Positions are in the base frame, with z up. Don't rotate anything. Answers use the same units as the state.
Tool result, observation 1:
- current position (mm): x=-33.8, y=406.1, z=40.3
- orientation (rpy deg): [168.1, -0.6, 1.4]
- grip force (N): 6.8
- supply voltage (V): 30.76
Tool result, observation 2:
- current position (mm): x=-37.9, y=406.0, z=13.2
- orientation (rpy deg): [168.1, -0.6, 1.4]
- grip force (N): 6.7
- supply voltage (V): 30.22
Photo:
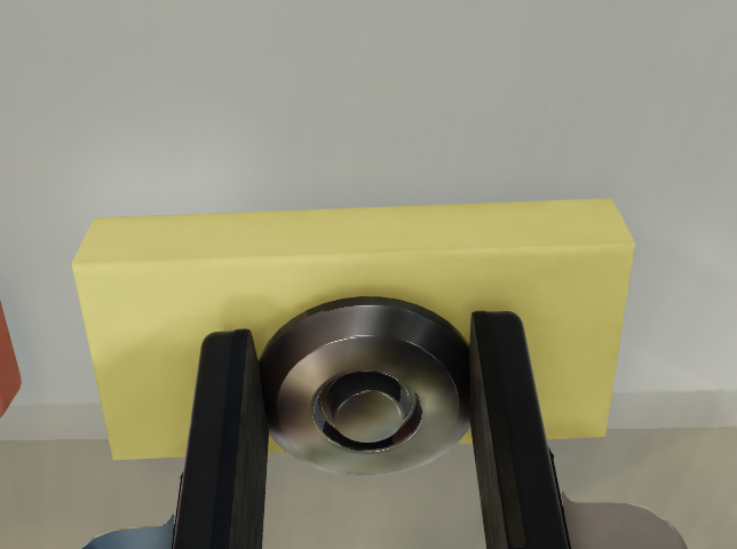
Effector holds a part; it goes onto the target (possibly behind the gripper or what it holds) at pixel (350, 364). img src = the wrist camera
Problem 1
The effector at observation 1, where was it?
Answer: x=-33.8, y=406.1, z=40.3
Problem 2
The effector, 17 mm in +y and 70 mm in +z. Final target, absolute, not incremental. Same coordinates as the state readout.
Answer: x=-37.9, y=423.0, z=83.2
